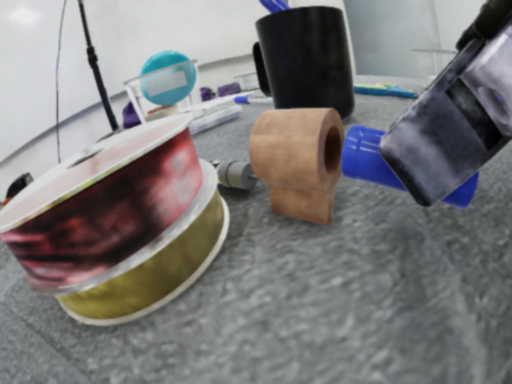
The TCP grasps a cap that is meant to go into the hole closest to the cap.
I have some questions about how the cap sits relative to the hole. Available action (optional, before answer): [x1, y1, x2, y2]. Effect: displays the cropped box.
[220, 30, 490, 300]
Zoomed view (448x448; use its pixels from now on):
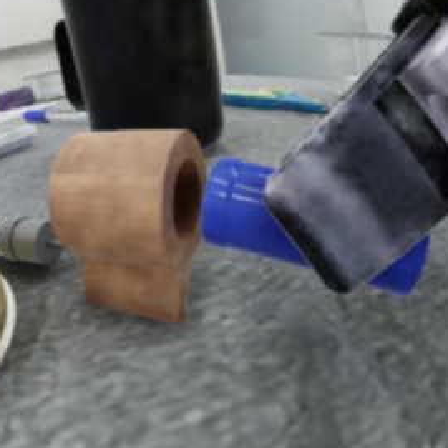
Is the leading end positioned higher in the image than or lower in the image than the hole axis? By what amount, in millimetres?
0.6 mm higher
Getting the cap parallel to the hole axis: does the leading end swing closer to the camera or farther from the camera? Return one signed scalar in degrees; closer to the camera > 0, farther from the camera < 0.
-1
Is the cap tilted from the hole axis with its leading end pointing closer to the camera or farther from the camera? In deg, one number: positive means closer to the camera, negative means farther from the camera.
1
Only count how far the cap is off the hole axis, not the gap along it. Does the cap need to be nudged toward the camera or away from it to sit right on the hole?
Away from it
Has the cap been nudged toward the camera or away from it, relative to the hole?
Toward it
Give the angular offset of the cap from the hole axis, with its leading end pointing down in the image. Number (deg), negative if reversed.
-7
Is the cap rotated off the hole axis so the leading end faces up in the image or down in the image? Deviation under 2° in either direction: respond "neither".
up
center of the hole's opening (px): (188, 200)
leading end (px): (213, 199)
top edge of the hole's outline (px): (190, 158)
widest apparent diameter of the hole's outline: 85 px
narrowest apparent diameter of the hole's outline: 27 px
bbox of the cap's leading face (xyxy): [199, 155, 225, 243]
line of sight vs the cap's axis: 76°
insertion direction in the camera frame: [-0.79, -0.15, 0.59]
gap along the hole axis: 7.1 mm
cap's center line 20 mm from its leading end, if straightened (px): (316, 211)
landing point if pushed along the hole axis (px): (179, 197)
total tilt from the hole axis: 7°
